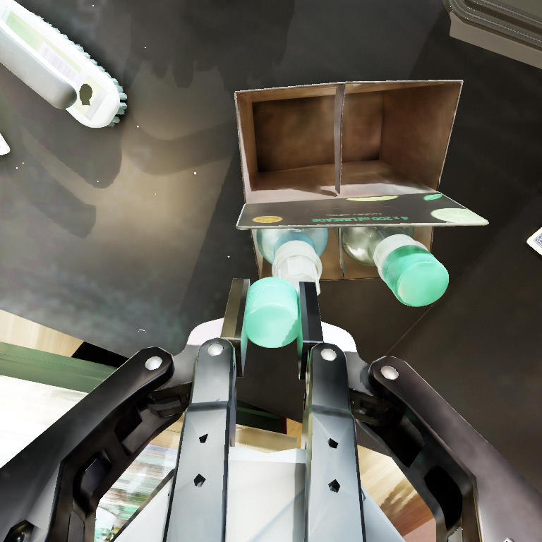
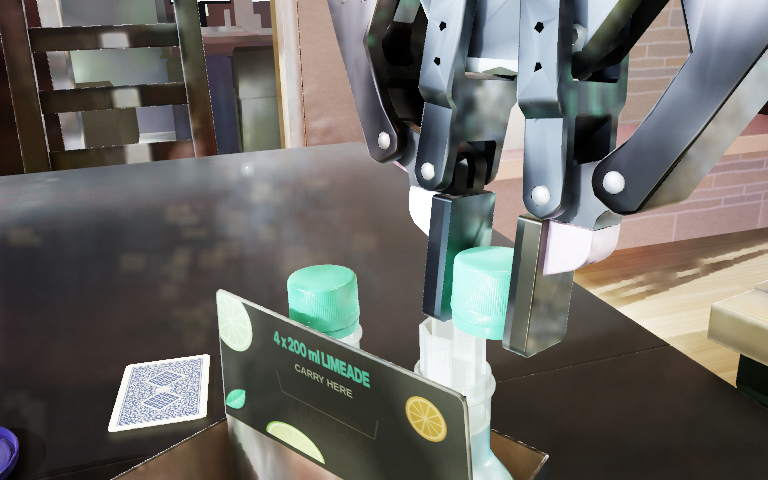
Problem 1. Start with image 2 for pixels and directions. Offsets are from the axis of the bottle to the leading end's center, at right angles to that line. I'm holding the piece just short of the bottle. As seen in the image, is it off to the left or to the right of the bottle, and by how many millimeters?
To the right, 12.2 mm

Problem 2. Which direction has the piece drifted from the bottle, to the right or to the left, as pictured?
It has drifted to the right.

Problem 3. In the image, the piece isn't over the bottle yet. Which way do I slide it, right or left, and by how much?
Left, 12.2 mm

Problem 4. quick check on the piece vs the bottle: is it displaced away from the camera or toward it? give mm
toward the camera, 5.3 mm

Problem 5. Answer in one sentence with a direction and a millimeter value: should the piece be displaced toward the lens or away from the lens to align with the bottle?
It should be displaced 5.3 mm away from the lens.

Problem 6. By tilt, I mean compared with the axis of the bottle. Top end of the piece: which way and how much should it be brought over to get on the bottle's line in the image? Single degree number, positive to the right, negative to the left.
-2.4°

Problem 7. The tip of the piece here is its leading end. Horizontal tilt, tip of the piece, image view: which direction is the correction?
Right

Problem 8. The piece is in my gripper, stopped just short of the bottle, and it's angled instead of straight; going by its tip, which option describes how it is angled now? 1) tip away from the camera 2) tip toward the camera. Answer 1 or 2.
2

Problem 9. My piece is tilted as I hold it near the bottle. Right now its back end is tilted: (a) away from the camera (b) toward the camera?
a

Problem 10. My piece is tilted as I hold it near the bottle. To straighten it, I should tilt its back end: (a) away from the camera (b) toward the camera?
b
